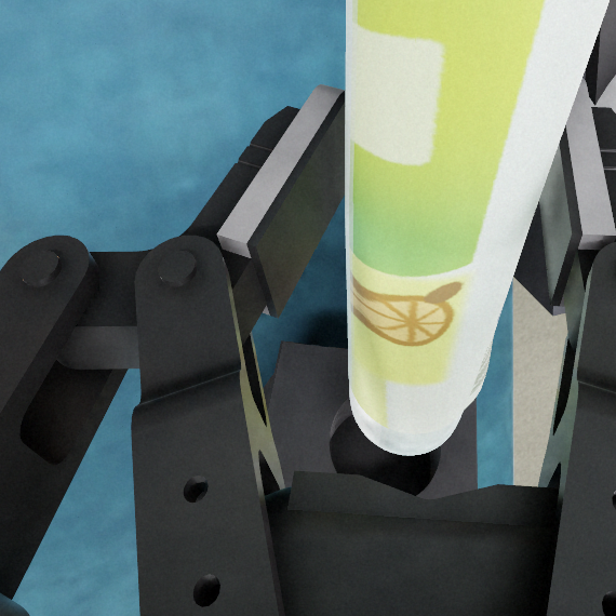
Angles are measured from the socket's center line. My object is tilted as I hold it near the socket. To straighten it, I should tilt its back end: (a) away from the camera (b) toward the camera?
a
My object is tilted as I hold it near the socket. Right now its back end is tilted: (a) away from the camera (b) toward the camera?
b
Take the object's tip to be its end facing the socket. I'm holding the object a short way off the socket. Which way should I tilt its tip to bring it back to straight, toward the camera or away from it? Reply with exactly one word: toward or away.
toward
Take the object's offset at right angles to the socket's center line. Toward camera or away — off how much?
7 mm away from the camera.
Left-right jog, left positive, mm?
2 mm
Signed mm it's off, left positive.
-2 mm
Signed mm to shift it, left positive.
2 mm
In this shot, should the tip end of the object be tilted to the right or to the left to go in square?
It should be tilted to the left.
